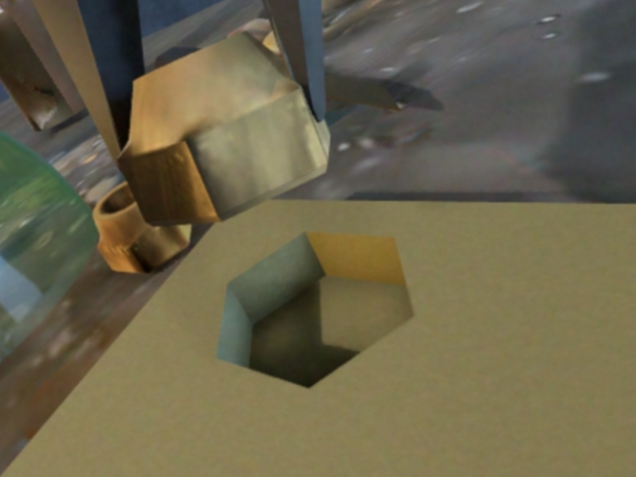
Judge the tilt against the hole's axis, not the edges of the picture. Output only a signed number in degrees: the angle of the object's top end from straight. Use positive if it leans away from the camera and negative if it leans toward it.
14
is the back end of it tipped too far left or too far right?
right
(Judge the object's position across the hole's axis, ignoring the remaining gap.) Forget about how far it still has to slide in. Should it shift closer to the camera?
No
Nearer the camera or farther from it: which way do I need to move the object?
Farther from it.
